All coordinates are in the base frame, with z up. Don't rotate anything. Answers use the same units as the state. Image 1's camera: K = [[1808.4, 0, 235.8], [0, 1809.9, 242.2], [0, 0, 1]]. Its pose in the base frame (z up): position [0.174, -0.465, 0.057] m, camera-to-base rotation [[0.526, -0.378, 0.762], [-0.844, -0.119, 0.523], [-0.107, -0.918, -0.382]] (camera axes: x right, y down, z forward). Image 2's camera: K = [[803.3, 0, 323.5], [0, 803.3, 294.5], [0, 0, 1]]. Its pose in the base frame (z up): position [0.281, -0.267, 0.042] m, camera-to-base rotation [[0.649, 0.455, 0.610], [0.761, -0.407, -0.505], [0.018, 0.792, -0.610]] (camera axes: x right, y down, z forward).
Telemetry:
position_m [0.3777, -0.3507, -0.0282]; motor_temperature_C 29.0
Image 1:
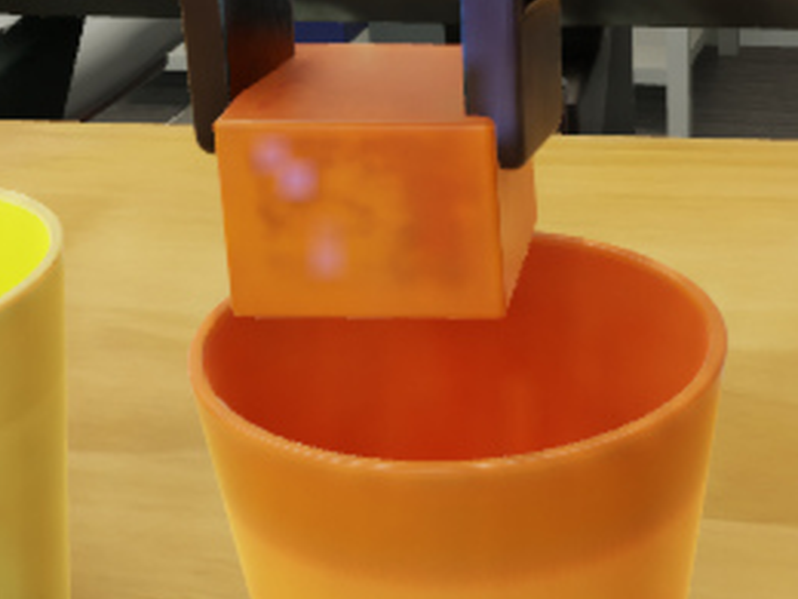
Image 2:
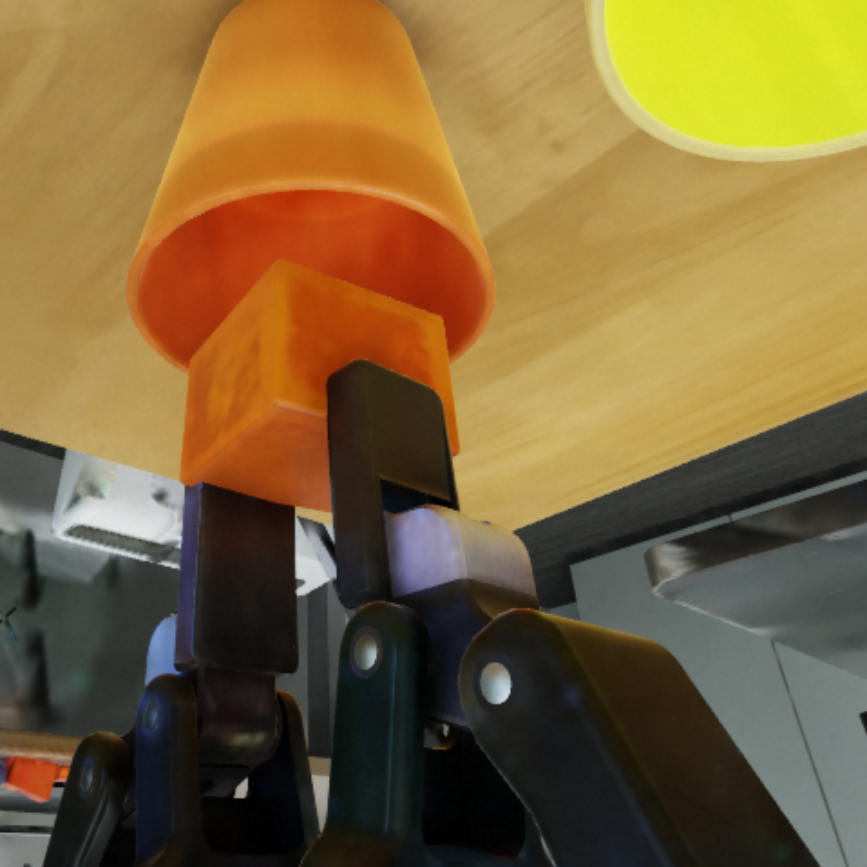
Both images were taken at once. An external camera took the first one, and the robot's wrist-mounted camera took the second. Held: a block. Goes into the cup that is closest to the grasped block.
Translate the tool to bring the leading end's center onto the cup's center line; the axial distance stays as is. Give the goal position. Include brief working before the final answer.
Now at [0.3777, -0.3507, -0.0282]
Move by [0.0063, -0.0056, 0.0000]
x: 0.3777 + 0.0063 = 0.3840
y: -0.3507 - 0.0056 = -0.3563
z: -0.0282 + 0.0000 = -0.0282
=> [0.3840, -0.3563, -0.0282]
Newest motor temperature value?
29.0 C
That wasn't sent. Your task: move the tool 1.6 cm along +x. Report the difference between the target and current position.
[0.0160, 0.0000, 0.0000]
